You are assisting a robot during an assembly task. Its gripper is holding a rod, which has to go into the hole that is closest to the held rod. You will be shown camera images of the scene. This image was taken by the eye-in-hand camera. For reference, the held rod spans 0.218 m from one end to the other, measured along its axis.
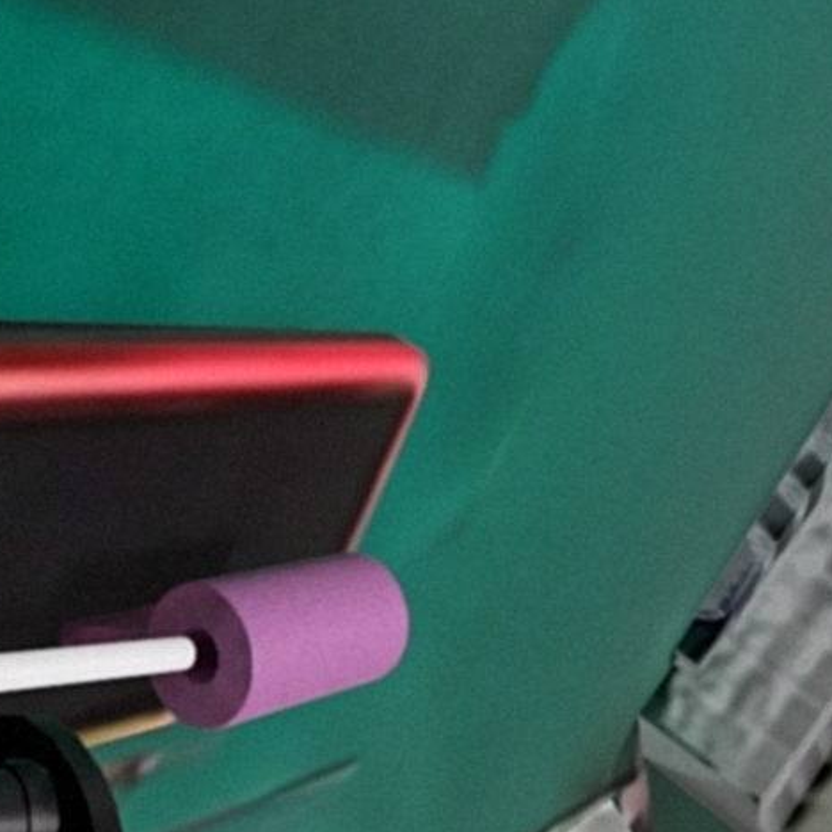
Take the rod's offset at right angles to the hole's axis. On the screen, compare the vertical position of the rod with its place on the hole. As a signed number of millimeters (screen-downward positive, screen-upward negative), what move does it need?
+0.9 mm
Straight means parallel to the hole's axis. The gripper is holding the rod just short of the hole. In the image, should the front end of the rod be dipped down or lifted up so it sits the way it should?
up
